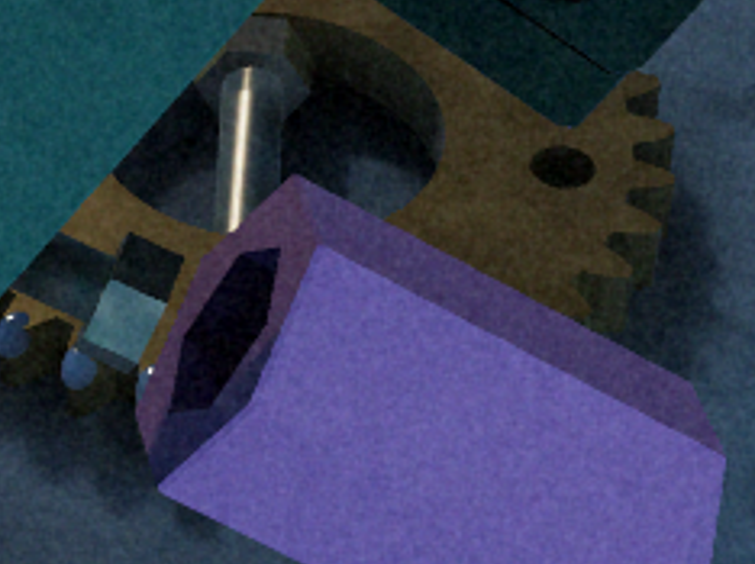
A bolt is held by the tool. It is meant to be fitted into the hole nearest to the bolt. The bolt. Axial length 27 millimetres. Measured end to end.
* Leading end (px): (156, 315)
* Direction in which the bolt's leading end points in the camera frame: [0.90, 0.42, 0.13]
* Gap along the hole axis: 5 mm
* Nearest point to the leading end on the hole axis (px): (173, 303)
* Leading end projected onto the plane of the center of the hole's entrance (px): (207, 342)
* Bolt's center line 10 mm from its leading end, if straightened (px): (52, 262)

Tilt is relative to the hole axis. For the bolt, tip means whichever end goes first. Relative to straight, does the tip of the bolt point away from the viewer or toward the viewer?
toward

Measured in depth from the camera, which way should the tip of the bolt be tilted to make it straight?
Away from the camera

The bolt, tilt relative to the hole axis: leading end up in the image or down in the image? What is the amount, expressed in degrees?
Up, 3°

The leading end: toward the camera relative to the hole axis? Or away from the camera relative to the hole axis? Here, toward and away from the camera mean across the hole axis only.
Away

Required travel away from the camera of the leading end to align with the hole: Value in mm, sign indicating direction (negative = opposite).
-2
